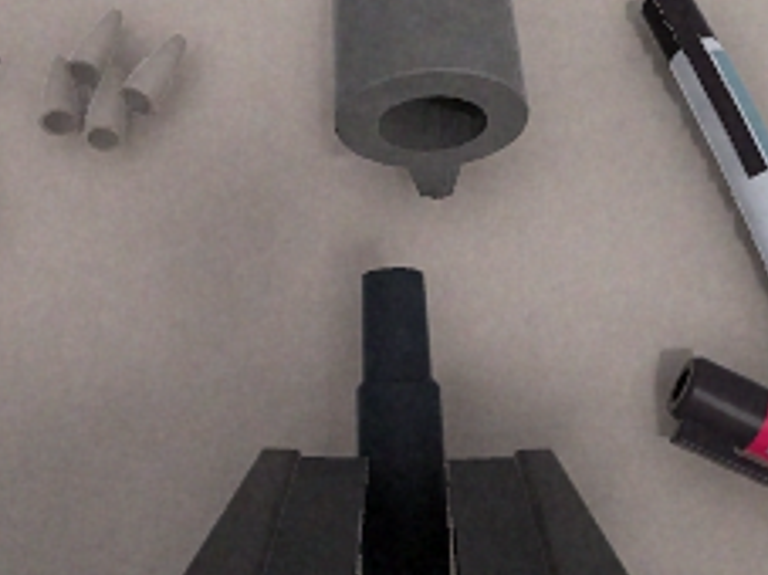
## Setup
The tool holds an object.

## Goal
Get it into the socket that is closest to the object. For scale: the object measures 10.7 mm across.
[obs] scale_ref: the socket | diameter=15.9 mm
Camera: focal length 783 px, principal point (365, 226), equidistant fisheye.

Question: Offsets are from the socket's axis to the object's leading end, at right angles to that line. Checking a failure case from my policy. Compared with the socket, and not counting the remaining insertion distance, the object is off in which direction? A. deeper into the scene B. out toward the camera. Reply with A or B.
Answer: B
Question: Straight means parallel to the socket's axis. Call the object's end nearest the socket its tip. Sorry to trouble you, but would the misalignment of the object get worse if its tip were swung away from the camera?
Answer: No
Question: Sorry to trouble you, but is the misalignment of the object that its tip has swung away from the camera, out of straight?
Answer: No
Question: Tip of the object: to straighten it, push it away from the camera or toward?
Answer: Away
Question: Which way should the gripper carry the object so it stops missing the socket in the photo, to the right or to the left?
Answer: It should carry it to the right.
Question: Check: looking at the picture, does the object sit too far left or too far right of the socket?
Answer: Too far left
